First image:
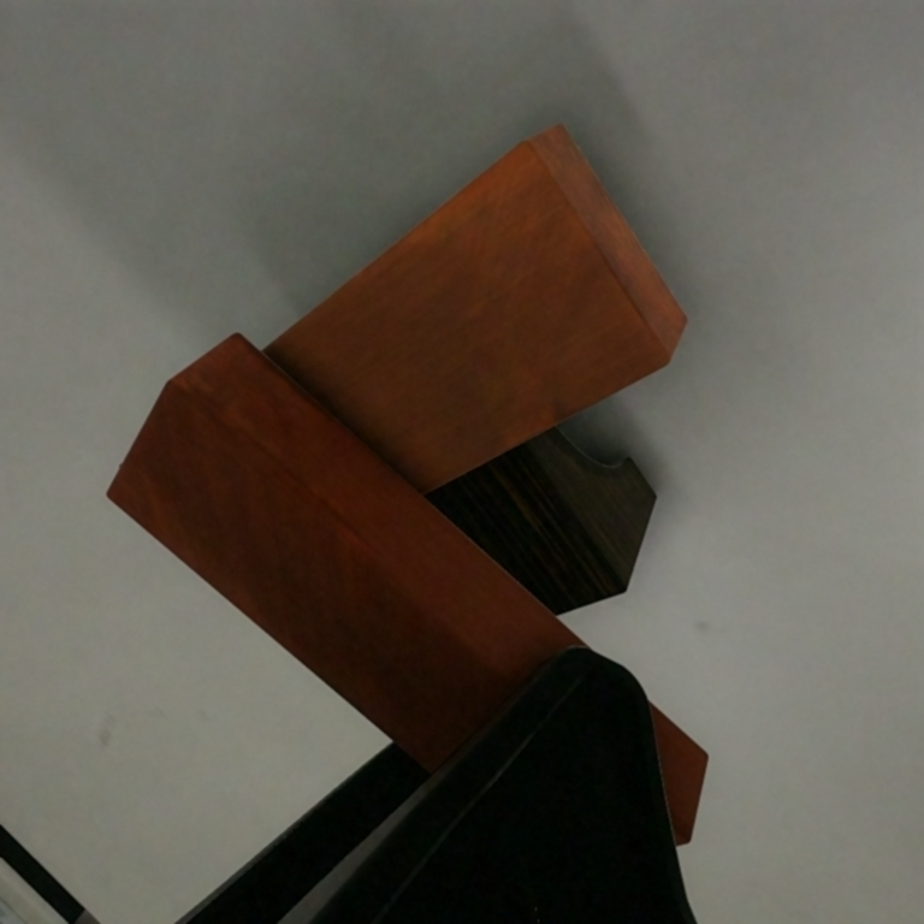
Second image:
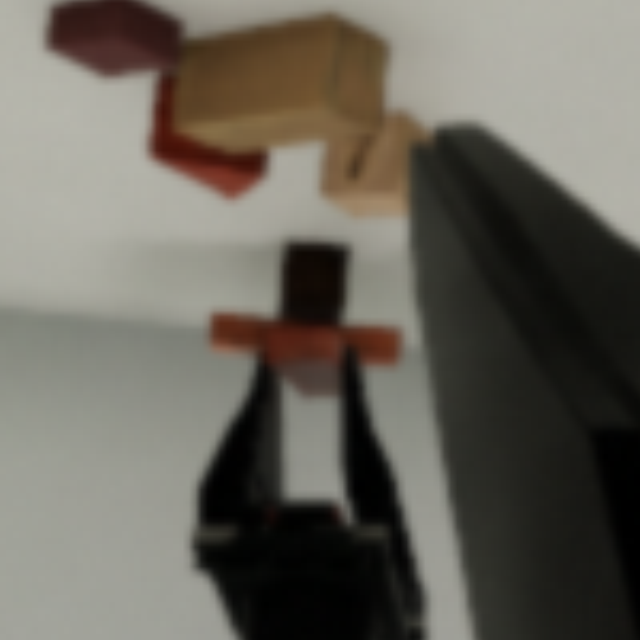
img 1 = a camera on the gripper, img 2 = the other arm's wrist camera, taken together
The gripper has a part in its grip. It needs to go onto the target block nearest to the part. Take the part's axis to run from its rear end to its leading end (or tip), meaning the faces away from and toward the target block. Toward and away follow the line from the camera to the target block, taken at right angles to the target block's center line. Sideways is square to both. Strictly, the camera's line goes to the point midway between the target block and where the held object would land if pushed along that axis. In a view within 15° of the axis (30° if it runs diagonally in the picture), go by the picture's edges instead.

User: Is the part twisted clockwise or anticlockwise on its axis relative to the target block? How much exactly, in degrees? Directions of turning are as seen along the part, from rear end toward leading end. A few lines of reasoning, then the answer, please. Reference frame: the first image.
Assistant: Across its leading end, its midline runs from [201, 389] to [641, 778]
Matched to the target block, that would run from [232, 353] to [593, 788]
So it's rolled about 13° anticlockwise
So: Anticlockwise, 13°
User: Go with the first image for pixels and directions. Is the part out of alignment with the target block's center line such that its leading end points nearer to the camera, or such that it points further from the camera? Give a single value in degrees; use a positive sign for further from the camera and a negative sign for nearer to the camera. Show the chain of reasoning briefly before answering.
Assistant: Leading end at [429, 591]
10 mm back along its center line: [399, 639]
If it were straight, that would be at [401, 635]
The difference has a component of 4.7 px further from the camera
At about 4.8 px/mm, that's 4.7 / 4.8 = 1.0 mm
Its rear end leans asin(1.0 / 10) = 6° that way, so its leading end points nearer to the camera
So: -6
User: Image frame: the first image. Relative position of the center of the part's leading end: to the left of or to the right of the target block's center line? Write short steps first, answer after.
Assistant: Leading end at [429, 591], target block at [496, 542]
Gap along the axis ≈ 15.4 mm
Pushed straight on, it lands at [466, 533]
Its miss has a component of 30.2 px to the left
Scale that way ≈ 6.17 px/mm
Offset = 30.2 / 6.17 = 4.9 mm
So: Left
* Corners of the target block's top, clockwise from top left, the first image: [371, 493], [508, 421], [630, 595], [486, 643]
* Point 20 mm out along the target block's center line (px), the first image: [450, 622]
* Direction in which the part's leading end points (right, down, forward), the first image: [0.40, -0.55, 0.73]
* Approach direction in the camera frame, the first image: [0.36, -0.49, 0.80]
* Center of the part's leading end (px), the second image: [316, 348]
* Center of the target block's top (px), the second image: [311, 312]
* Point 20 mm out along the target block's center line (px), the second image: [307, 356]
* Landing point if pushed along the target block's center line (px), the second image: [319, 314]
